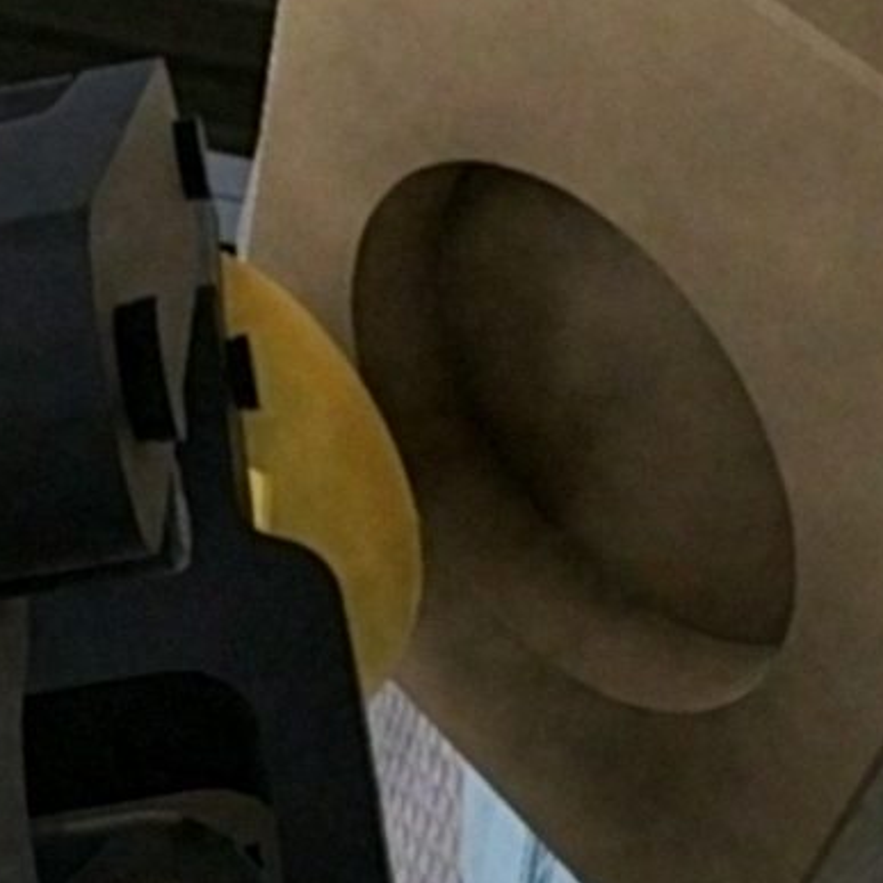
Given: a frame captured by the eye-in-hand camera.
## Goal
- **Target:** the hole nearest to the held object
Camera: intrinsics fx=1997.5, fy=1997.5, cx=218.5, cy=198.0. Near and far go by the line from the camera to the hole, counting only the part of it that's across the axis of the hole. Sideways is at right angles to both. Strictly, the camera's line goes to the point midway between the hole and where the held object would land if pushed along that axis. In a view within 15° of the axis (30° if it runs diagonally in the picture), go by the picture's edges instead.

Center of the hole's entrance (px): (549, 440)
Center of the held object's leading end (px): (290, 438)
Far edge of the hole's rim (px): (415, 510)
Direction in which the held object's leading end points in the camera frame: [0.79, -0.38, 0.48]

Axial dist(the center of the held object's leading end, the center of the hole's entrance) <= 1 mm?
No
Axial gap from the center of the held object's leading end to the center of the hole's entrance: 8.3 mm

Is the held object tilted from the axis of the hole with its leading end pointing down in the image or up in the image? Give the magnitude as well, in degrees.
0 degrees

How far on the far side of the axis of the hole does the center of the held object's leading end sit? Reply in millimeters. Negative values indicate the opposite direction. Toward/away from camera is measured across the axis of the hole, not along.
22.1

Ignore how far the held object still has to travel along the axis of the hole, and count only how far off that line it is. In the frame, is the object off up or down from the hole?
up

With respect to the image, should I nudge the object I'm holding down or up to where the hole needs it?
down

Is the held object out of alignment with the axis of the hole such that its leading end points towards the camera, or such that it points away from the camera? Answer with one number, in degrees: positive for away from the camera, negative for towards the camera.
-1

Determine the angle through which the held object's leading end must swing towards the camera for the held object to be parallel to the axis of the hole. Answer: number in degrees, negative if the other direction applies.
-1
